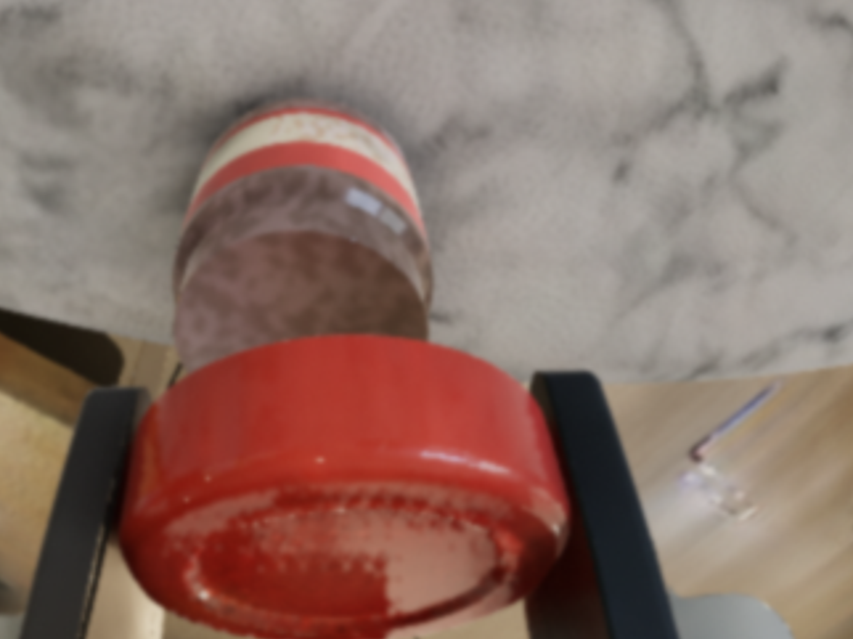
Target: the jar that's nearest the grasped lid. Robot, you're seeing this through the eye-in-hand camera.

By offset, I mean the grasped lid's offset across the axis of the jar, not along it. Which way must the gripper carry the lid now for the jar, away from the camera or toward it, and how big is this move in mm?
Away from the camera, 12.0 mm.
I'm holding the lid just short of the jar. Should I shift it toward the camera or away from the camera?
I should shift it away from the camera.
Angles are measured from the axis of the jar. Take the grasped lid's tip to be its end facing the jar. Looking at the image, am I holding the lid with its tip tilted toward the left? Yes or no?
Yes
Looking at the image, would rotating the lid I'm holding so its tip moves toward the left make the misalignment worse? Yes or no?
Yes
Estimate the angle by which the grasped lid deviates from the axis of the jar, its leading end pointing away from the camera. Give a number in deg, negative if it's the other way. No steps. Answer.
-10
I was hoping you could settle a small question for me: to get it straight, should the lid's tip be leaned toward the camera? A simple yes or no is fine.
No
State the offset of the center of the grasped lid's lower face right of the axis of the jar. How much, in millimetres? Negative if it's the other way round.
5.4
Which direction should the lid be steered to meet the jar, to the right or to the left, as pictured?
It should be steered to the left.
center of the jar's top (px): (300, 342)
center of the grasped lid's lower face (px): (341, 470)
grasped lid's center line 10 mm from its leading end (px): (345, 557)
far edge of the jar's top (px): (301, 433)
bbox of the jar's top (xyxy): [172, 231, 428, 431]
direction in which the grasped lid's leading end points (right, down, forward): [-0.04, -0.76, 0.65]
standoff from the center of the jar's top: 36.5 mm
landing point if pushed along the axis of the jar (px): (337, 277)
